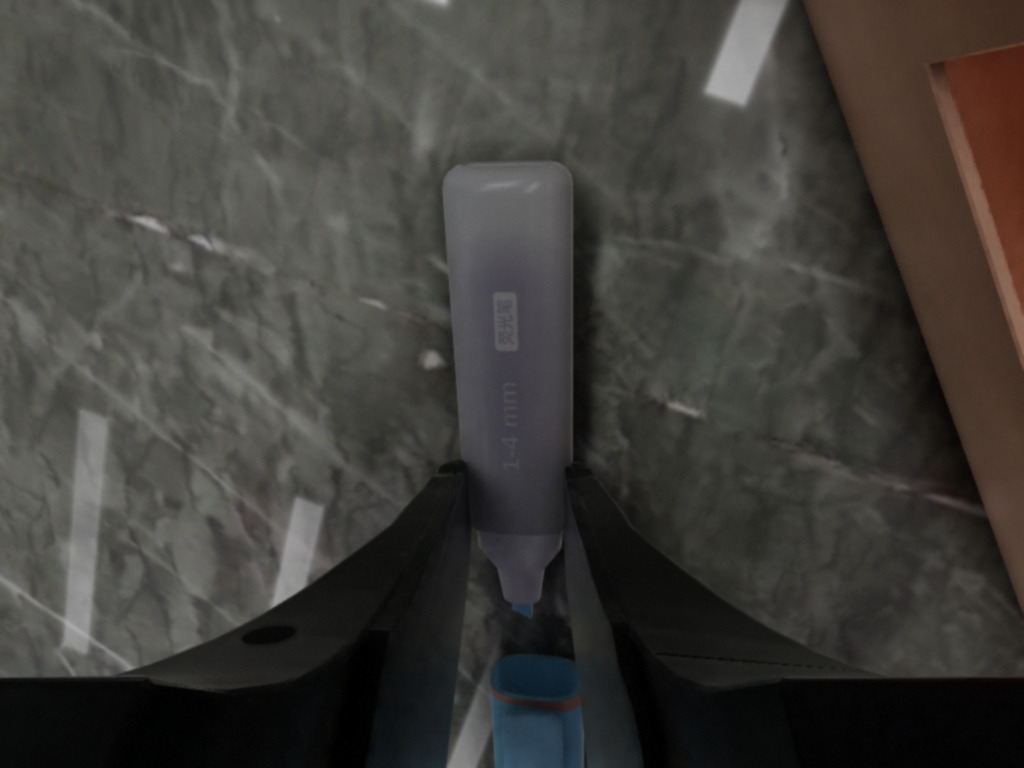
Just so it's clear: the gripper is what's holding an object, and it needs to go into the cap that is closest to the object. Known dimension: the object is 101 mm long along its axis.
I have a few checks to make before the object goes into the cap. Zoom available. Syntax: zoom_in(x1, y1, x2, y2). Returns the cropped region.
zoom_in(340, 458, 650, 768)
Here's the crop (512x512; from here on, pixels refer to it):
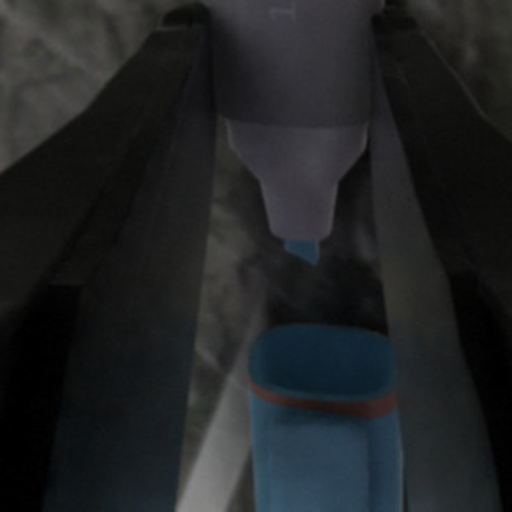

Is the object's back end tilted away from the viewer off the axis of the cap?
No

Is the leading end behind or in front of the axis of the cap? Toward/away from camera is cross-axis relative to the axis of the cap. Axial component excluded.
In front

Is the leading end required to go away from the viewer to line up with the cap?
Yes

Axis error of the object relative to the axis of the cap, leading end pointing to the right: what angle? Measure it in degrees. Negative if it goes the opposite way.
0

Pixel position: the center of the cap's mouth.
(325, 360)

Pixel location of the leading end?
(308, 260)

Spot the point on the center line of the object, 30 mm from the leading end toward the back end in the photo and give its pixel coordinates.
(302, 81)

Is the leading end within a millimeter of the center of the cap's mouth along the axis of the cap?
No

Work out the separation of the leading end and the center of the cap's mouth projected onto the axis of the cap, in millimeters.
20.8 mm

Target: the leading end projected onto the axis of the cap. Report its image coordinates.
(321, 246)

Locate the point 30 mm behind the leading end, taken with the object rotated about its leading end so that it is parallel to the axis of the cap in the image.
(302, 73)
